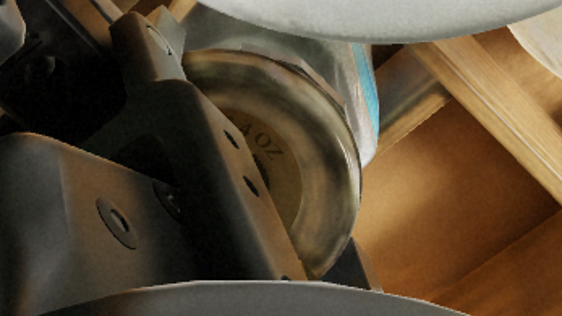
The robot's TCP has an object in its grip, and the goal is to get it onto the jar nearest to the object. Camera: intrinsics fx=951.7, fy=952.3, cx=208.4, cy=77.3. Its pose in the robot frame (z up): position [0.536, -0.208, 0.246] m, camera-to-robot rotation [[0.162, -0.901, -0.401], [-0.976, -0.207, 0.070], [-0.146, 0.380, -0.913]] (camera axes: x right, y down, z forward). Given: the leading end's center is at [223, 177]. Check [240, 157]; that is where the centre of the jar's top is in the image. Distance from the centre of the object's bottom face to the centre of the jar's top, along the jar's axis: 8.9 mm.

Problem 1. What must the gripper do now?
Tilt the object's tail end 4° further from the camera, pivoting on its leading end. Shift the object 2.1 mm to the right. Then guide it straight on.
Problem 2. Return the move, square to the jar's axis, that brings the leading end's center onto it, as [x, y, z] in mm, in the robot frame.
[0.1, -2.1, 0.0]
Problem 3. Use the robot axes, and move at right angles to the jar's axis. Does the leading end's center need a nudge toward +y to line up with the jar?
no
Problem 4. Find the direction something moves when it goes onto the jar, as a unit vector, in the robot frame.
[0.00, 0.00, -1.00]
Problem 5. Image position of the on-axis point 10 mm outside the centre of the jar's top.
[234, 183]
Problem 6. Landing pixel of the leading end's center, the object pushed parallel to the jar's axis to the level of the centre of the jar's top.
[229, 155]
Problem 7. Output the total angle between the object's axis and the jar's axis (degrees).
4
